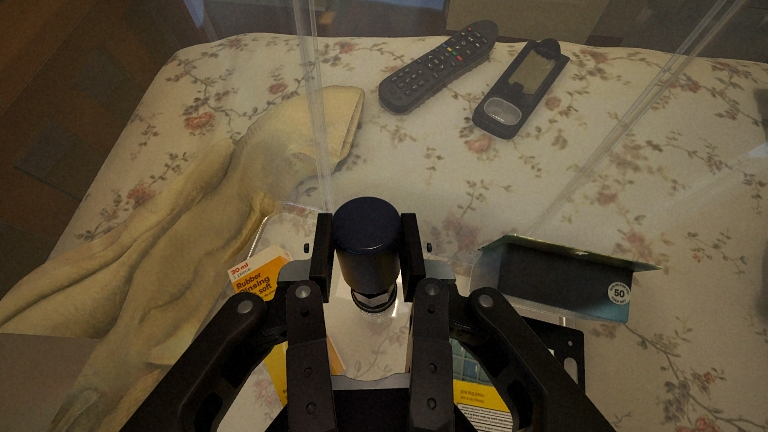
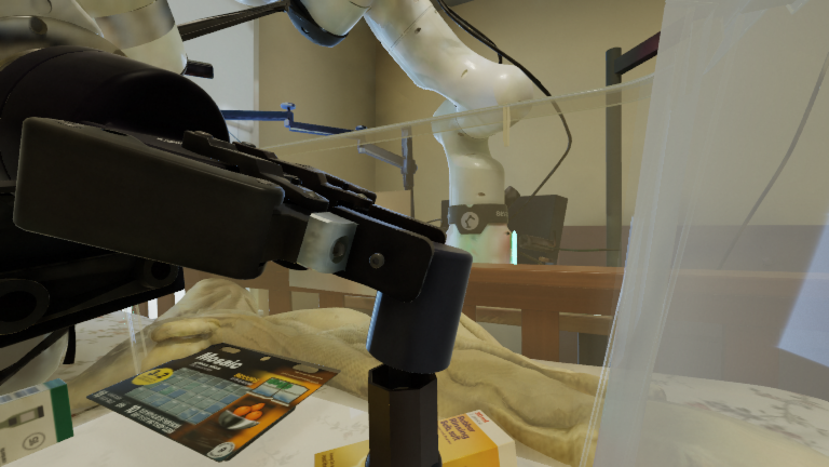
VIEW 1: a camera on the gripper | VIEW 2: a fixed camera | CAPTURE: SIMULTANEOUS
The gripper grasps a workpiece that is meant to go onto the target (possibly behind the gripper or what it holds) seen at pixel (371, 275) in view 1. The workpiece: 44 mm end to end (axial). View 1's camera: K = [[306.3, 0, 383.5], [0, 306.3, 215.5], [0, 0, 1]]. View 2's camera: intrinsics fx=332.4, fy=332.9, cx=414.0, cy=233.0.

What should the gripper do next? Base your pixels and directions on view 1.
Tilt the workpiece's top 13° toward the bottom of the picture, pivoting on its bottom. Move the workpiece 3.0 mm toward the bottom of the picture. Then slide it straight on.
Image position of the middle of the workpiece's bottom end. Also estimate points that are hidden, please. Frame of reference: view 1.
(371, 266)
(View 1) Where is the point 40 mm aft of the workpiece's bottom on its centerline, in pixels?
(366, 226)
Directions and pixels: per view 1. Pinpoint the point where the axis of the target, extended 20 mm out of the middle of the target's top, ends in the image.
(369, 266)
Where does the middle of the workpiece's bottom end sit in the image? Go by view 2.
(408, 351)
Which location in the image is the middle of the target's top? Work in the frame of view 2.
(401, 373)
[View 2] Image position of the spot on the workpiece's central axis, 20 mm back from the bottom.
(418, 302)
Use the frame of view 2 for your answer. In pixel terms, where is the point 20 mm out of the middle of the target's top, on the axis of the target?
(400, 324)
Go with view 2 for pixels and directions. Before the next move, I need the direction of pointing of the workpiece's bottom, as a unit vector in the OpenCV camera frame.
[-0.21, 0.98, 0.06]
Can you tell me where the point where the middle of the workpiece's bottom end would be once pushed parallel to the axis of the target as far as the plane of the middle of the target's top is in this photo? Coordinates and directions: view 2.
(408, 374)
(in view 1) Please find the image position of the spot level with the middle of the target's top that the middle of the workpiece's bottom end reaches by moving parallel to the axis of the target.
(371, 270)
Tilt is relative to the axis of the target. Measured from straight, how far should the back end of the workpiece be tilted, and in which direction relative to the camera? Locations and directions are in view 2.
3°, away from the camera
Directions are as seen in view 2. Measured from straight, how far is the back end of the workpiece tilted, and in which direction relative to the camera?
3°, toward the camera
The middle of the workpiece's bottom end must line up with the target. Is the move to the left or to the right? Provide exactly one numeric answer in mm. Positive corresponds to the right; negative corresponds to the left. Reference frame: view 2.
-2.8
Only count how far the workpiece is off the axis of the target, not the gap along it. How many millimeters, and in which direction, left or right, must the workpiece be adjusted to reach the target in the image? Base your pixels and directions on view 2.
2.8 mm, left
